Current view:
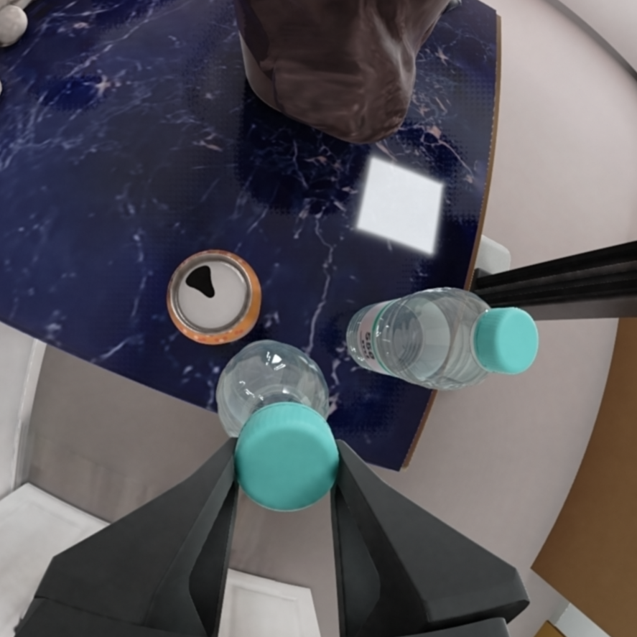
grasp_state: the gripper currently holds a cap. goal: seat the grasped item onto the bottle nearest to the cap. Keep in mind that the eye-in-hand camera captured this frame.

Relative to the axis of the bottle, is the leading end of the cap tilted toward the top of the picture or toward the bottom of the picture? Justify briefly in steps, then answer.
Leading end at (285, 447)
10 mm back along its center line: (286, 460)
If it were straight, that would be at (288, 458)
The difference has a component of 2.3 px toward the bottom of the picture
At about 3.1 px/mm, that's 2.3 / 3.1 = 0.7 mm
Its tail end leans asin(0.7 / 10) = 4° that way, so its leading end points toward the top of the picture
Answer: up
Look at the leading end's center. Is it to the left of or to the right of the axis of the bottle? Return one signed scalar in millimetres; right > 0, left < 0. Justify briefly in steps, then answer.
Leading end at (285, 447), bottle at (278, 421)
Gap along the axis ≈ 36.3 mm
Pushed straight on, it lands at (278, 421)
Its miss has a component of 0.5 px right
Scale that way ≈ 2.35 px/mm
Offset = 0.5 / 2.35 = 0.2 mm
Answer: 0.2
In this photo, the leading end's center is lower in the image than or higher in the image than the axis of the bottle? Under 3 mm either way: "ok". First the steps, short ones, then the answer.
Leading end at (285, 447), bottle at (278, 421)
Gap along the axis ≈ 36.3 mm
Pushed straight on, it lands at (278, 421)
Its miss has a component of 0.1 px toward the bottom of the picture
Scale that way ≈ 2.27 px/mm
Offset = 0.1 / 2.27 = 0.0 mm
Answer: ok
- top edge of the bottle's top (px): (278, 384)
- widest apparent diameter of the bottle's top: 75 px
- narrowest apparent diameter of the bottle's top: 72 px
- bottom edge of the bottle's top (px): (278, 457)
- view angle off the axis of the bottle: 14°
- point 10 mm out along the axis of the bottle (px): (279, 427)
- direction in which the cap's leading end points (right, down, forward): [0.02, -0.12, 0.99]
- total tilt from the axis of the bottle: 6°
